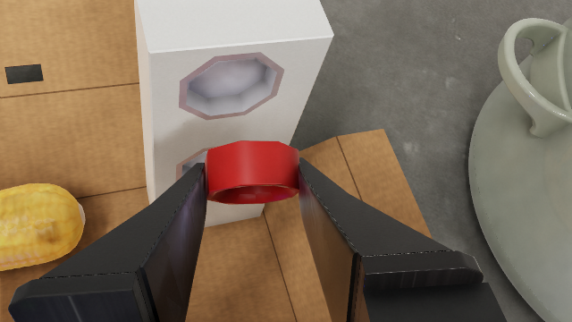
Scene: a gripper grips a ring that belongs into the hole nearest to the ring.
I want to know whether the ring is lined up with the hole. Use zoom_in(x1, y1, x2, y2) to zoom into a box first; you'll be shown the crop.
zoom_in(120, 0, 350, 230)
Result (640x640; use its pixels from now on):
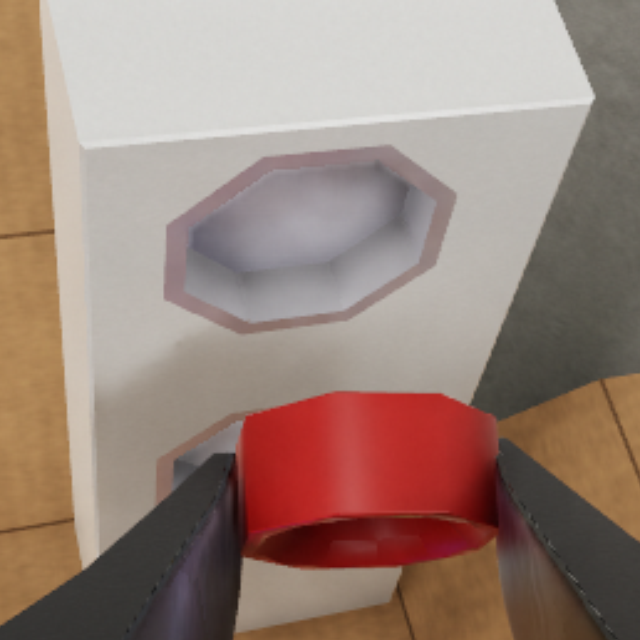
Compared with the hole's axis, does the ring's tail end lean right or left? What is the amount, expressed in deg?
13° left
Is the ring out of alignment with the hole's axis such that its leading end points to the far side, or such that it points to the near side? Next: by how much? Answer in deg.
10° to the near side
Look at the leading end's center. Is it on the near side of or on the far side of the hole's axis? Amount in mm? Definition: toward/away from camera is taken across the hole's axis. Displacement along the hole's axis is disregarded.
2.7 mm to the far side
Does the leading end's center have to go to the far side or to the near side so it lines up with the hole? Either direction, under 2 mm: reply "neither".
Near side
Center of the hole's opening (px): [310, 246]
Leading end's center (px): [364, 430]
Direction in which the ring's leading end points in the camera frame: [-0.07, -0.96, 0.27]
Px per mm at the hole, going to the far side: 4.2
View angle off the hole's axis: 56°
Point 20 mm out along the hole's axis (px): [346, 370]
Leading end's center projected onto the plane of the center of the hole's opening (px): [313, 257]
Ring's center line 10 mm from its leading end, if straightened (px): [384, 498]
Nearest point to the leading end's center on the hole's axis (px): [361, 421]
